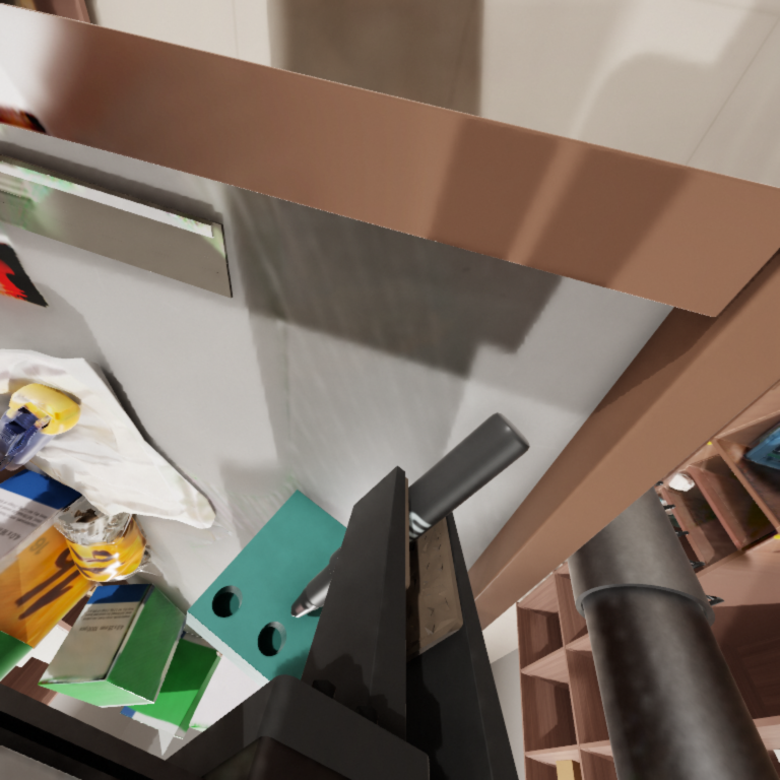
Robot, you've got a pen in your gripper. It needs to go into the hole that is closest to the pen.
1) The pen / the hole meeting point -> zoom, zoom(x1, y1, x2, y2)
zoom(230, 560, 360, 690)
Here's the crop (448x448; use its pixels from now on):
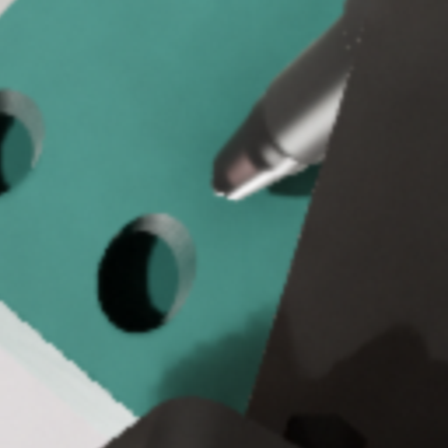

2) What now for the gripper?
Swing the pen's tail end 19° to the left and 16° toward the bottom of the picture, pivoting on its leading end. Move the pen 4.0 mm to the left and 6.7 mm toward the bottom of the picture. Then slide it straight in.
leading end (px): (216, 186)
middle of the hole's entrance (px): (147, 271)
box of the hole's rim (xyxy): [96, 213, 197, 333]
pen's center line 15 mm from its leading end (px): (288, 126)
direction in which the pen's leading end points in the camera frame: [-0.67, 0.69, 0.28]

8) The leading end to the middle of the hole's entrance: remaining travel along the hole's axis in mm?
Hard to tell from nearly end-on: about 0 to 18 mm. A look from the side would settle it.
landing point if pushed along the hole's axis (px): (191, 211)
